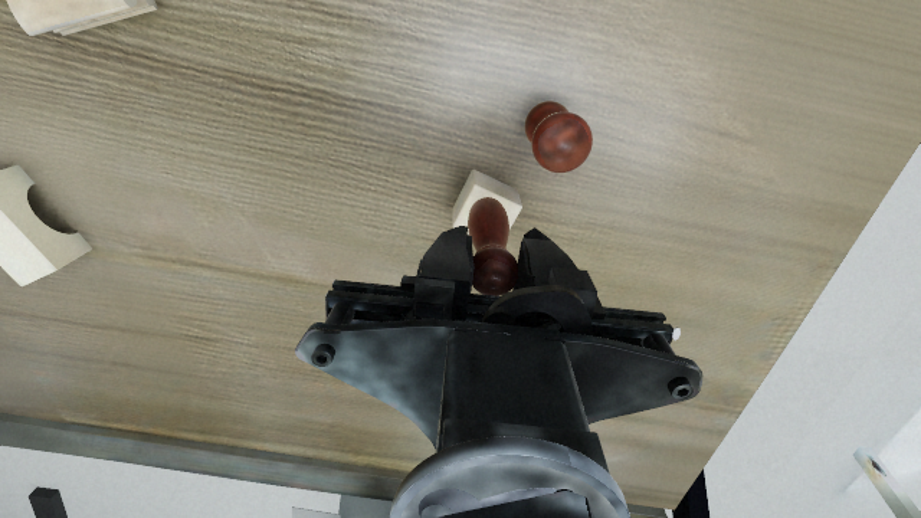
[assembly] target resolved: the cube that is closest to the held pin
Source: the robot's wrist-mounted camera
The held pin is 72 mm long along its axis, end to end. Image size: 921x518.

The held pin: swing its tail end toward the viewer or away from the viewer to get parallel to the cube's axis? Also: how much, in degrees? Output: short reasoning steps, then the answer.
If it were straight, the held pin would be seen about 22° from end-on
It's seen about 19° from end-on
Its tail end leans 22 - 19 = 3° toward the viewer, so its leading end points away from the viewer
Answer: Away, 3°

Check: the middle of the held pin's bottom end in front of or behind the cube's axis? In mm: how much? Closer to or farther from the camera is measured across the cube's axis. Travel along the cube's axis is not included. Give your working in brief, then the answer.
Leading end at (487, 213), cube at (487, 217)
Gap along the axis ≈ 27.5 mm
Pushed straight on, it lands at (485, 194)
Its miss has a component of 23.4 px toward the viewer
Scale that way ≈ 1.72 px/mm
Offset = 23.4 / 1.72 = 13.6 mm
Answer: In front, 13.6 mm
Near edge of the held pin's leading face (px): (485, 196)
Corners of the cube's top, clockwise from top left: (474, 183), (523, 207), (498, 249), (451, 228)
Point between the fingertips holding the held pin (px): (492, 255)
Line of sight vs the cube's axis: 22°
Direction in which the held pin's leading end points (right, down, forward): [0.02, -0.42, 0.91]
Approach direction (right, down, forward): [0.01, -0.46, 0.89]
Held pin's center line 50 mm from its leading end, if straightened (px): (492, 261)
